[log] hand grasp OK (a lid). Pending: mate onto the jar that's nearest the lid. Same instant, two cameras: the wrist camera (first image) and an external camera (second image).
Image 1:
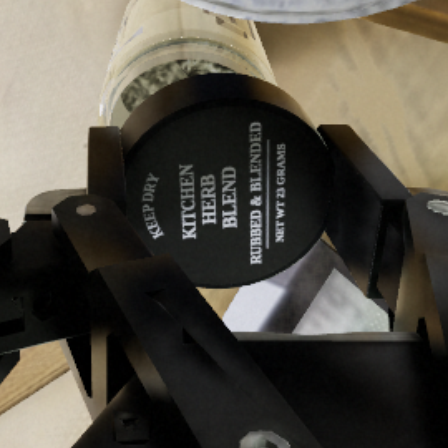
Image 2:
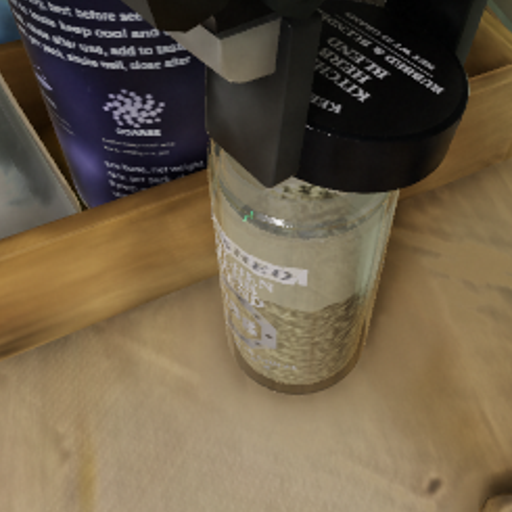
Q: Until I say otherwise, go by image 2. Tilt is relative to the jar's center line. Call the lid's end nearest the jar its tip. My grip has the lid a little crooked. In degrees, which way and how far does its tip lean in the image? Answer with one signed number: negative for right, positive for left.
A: 7°

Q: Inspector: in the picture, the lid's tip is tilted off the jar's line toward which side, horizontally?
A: Left

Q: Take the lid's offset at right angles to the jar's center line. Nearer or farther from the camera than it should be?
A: farther

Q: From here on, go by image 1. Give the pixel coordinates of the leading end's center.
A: (214, 168)

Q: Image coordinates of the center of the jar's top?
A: (189, 138)

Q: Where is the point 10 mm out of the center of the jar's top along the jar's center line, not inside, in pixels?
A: (189, 155)

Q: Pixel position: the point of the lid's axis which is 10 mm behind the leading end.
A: (221, 190)

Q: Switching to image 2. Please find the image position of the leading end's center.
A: (342, 110)

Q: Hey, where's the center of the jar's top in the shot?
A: (306, 127)

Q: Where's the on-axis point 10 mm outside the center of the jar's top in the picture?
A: (308, 95)

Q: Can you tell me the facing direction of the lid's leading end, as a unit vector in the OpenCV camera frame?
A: [-0.15, 0.70, 0.70]

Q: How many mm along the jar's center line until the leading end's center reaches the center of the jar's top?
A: 5.4 mm

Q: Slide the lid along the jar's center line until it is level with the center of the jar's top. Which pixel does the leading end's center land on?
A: (340, 127)

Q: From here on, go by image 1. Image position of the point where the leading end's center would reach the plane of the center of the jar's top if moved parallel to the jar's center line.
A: (213, 158)
